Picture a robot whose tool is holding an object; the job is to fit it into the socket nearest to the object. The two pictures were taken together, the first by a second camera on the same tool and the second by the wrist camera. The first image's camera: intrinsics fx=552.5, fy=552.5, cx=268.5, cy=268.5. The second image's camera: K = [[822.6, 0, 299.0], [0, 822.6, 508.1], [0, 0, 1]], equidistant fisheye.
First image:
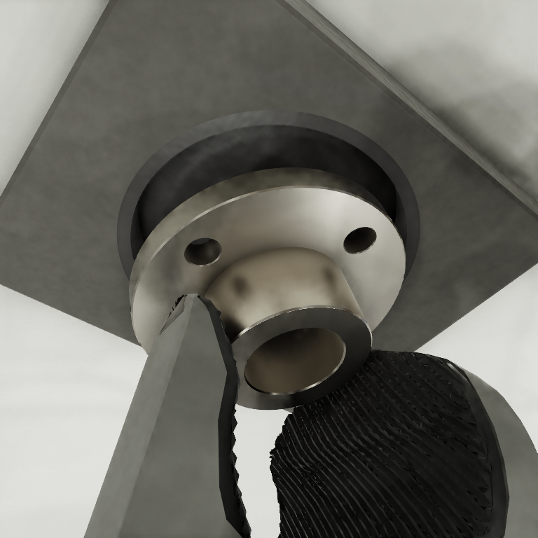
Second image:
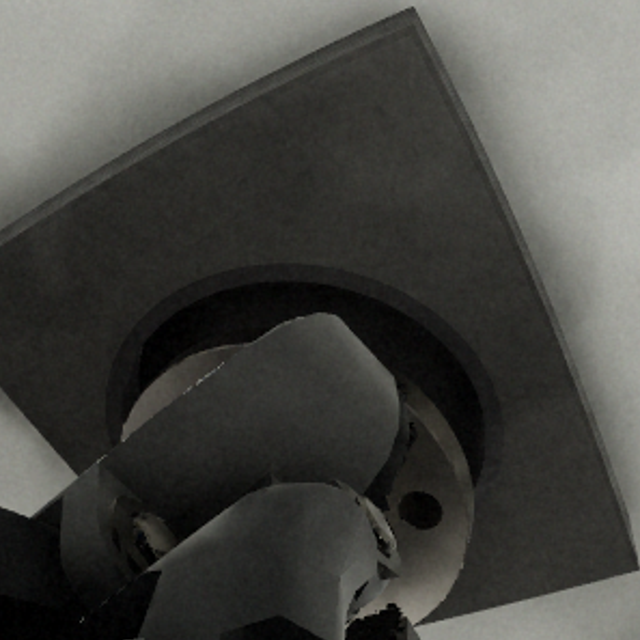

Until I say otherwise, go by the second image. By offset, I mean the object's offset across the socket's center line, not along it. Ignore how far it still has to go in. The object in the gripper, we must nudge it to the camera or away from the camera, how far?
To the camera, 0.6 mm.
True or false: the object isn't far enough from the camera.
False
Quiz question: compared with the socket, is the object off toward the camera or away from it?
Away from it
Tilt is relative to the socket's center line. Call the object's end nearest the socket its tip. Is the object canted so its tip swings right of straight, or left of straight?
Right
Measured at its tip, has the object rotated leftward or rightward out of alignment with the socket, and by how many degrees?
Rightward, 11°
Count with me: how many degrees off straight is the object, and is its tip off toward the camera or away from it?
6 degrees, away from the camera.
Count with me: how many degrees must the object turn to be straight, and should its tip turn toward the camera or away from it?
6 degrees, toward the camera.
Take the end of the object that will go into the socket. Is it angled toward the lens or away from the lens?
Away from the lens
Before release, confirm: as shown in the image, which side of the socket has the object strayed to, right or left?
Right
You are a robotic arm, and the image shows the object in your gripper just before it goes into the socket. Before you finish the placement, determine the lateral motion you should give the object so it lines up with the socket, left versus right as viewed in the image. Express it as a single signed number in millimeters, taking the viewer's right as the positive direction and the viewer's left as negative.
-0.7 mm
